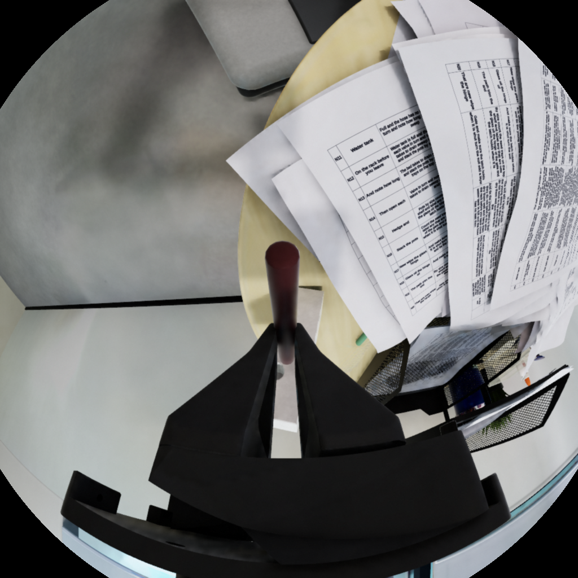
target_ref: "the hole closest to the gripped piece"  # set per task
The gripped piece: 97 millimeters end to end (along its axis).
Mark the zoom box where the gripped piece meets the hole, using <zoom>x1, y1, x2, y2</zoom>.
<zoom>230, 300, 330, 400</zoom>
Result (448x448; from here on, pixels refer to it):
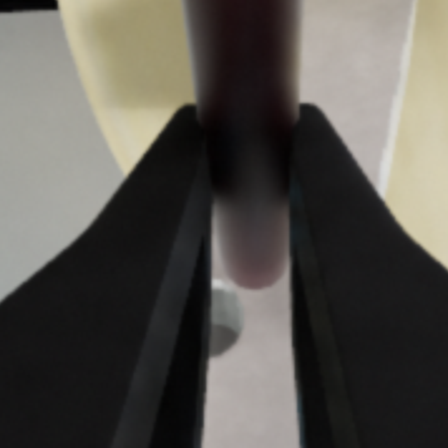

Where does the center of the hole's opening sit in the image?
(203, 317)

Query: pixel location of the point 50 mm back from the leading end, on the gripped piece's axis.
(247, 104)

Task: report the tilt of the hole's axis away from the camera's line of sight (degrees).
24°

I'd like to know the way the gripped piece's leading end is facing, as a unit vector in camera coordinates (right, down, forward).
[0.01, 0.57, 0.82]

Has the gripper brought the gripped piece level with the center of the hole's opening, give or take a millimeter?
no

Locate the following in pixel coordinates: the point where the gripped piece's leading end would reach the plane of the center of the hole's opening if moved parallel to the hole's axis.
(259, 301)

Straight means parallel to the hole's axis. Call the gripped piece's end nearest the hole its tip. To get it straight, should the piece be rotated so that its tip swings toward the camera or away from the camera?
Toward the camera

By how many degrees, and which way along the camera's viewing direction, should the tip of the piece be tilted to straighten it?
9° toward the camera

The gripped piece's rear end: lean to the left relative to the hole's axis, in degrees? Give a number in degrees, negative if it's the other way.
0

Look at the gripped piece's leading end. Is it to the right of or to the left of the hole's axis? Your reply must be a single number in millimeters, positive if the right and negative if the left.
+9.2

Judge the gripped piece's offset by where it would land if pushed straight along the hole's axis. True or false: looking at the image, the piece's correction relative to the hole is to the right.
False

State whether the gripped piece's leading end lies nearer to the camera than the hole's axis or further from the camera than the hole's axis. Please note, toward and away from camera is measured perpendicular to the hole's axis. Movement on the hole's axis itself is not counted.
further

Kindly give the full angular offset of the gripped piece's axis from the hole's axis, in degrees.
9°
